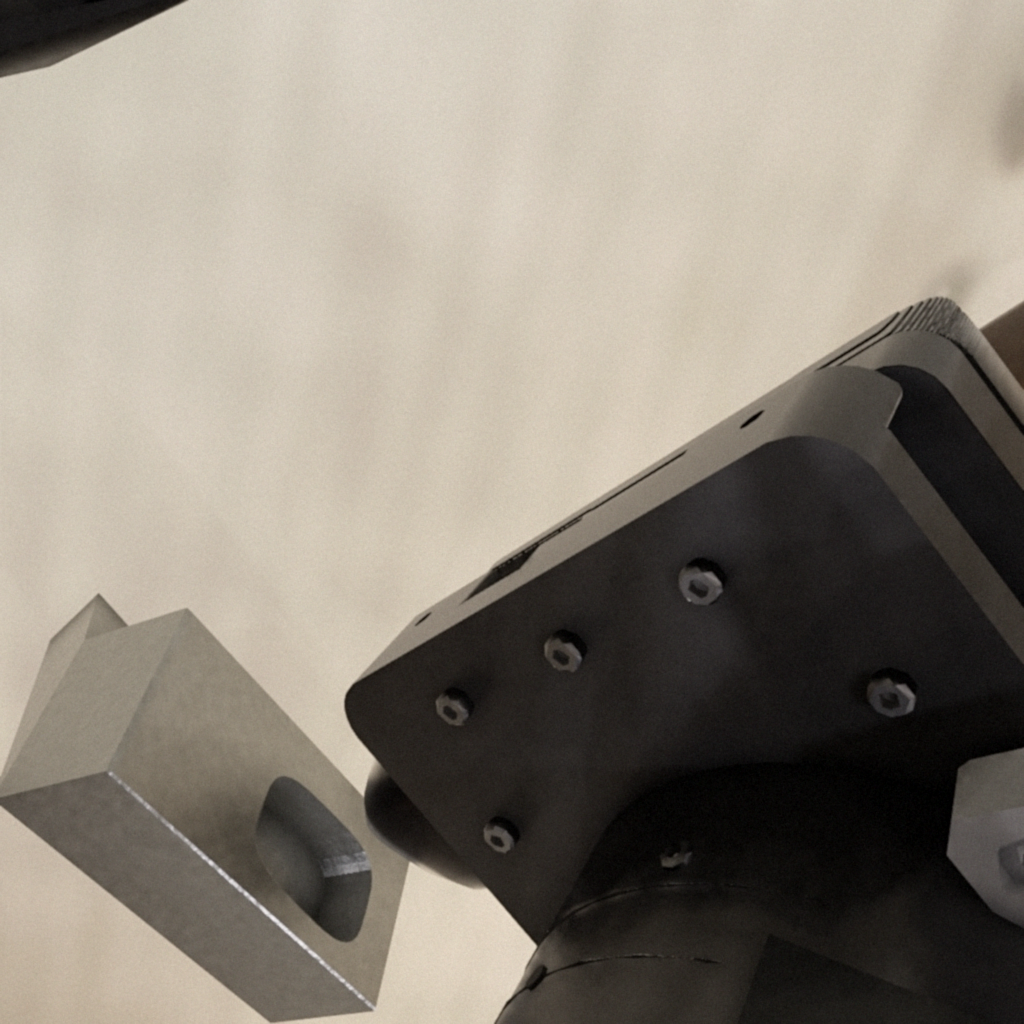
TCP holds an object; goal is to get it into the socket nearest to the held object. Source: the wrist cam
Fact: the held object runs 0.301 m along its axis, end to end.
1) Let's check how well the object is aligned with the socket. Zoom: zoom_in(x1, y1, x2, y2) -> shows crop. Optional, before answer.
zoom_in(190, 630, 550, 990)
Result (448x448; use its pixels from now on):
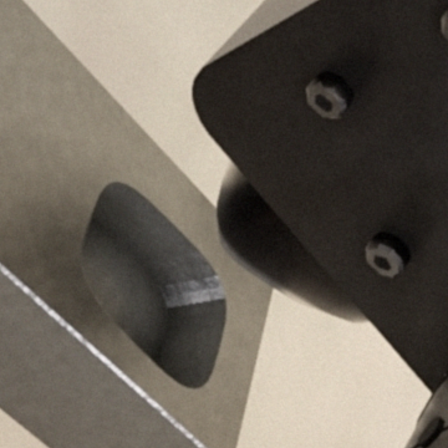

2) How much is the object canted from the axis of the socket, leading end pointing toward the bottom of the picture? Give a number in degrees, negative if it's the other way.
12

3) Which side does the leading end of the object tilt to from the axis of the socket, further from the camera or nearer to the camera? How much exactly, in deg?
17° further

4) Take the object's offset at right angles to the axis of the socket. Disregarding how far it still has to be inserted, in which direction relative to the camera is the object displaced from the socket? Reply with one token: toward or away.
away

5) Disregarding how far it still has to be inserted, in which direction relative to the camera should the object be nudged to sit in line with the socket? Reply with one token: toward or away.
toward

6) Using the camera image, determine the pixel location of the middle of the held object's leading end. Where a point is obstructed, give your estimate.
(275, 251)

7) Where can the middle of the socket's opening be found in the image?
(158, 284)

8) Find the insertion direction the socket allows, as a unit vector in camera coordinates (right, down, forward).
[-0.88, 0.27, 0.40]

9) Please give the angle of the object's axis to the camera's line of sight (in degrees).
43

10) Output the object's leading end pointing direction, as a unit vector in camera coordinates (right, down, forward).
[-0.66, 0.50, 0.57]

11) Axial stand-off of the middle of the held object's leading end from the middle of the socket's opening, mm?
13.7 mm

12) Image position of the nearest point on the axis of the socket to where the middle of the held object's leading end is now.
(221, 272)

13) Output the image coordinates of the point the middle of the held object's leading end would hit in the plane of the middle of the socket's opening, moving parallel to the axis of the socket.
(215, 262)

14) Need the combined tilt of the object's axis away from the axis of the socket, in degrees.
20
